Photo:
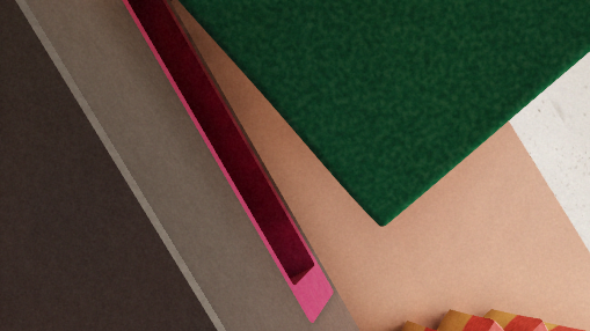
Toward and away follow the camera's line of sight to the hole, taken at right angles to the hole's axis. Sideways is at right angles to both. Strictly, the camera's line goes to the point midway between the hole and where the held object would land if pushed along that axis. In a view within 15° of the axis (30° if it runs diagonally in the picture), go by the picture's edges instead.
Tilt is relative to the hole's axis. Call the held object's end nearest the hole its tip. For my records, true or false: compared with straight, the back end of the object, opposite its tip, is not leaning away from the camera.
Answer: True
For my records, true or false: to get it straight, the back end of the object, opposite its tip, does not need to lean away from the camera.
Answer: False
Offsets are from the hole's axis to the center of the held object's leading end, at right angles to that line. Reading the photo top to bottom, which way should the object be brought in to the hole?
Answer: Toward the bottom
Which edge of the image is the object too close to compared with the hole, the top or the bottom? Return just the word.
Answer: top
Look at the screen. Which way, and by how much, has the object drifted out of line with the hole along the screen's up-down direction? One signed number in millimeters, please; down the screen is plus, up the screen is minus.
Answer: -1 mm
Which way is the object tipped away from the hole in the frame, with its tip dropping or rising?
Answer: dropping
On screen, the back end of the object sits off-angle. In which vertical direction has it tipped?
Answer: Up
